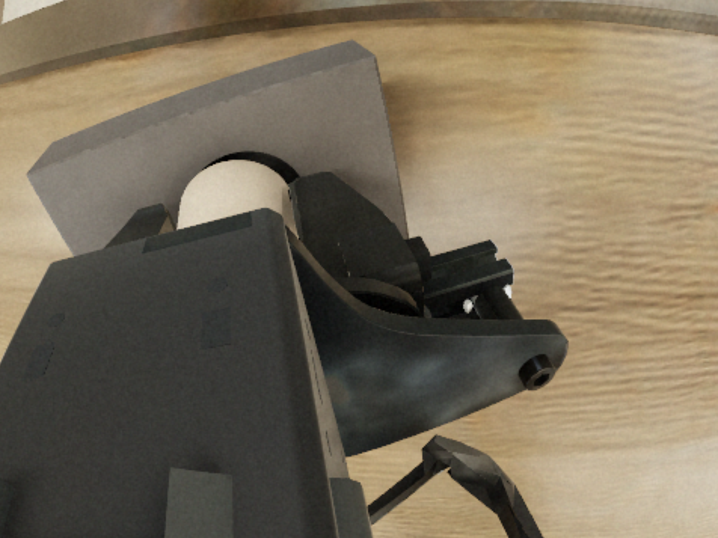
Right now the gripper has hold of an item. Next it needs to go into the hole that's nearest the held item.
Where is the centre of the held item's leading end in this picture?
(236, 209)
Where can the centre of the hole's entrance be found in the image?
(247, 206)
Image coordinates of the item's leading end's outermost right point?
(293, 206)
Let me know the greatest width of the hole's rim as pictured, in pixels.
121 px
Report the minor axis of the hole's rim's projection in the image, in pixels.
102 px
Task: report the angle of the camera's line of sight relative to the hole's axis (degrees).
29.9°
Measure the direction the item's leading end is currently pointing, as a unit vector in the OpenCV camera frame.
[-0.07, -0.53, 0.84]
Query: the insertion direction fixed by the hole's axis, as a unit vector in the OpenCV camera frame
[-0.07, -0.52, 0.85]
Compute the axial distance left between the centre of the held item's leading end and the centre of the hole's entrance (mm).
1.9 mm
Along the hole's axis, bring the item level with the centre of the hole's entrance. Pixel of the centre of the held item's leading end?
(236, 206)
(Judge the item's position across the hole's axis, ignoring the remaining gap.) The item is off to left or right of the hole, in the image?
Left
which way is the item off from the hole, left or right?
left
